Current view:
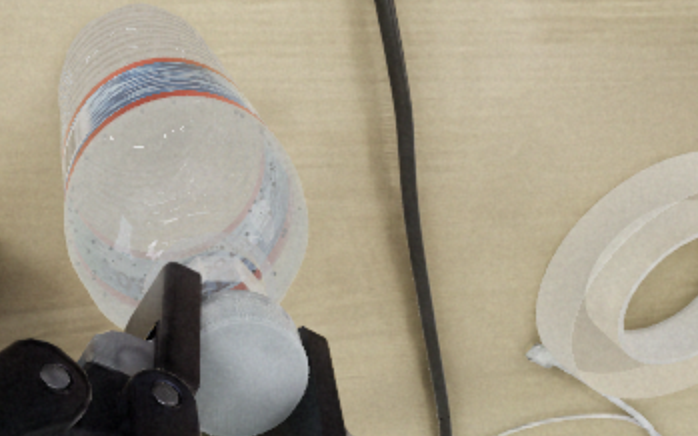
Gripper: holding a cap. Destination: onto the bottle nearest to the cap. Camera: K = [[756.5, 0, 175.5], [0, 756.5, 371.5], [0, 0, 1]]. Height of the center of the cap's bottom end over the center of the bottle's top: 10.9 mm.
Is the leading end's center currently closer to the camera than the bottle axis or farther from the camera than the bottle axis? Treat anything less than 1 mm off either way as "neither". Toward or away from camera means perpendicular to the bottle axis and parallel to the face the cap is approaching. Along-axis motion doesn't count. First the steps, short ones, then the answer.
Leading end at (230, 353), bottle at (218, 319)
Gap along the axis ≈ 10.9 mm
Pushed straight on, it lands at (221, 325)
Its miss has a component of 6.5 px farther from the camera
Scale that way ≈ 3.8 px/mm
Offset = 6.5 / 3.8 = 1.7 mm
So: farther
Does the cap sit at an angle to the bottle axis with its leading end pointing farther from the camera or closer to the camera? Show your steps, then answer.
Leading end at (230, 353)
10 mm back along its center line: (238, 376)
If it were straight, that would be at (240, 381)
The difference has a component of 5.5 px closer to the camera
At about 3.99 px/mm, that's 5.5 / 3.99 = 1.4 mm
Its back end leans asin(1.4 / 10) = 8° that way, so its leading end points farther from the camera
So: farther
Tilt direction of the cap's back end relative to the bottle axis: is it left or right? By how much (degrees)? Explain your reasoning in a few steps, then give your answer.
Leading end at (230, 353)
10 mm back along its center line: (238, 376)
If it were straight, that would be at (240, 381)
The difference has a component of 0.2 px left
At about 5.11 px/mm, that's 0.2 / 5.11 = 0.0 mm
Its back end leans asin(0.0 / 10) = 0° that way
So: 0°
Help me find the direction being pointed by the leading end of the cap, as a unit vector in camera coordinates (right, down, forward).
[-0.09, -0.47, 0.88]
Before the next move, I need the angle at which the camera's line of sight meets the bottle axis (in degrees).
34°
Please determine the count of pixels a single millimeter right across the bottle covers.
4.6
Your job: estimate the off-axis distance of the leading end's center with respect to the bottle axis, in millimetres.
1.7 mm
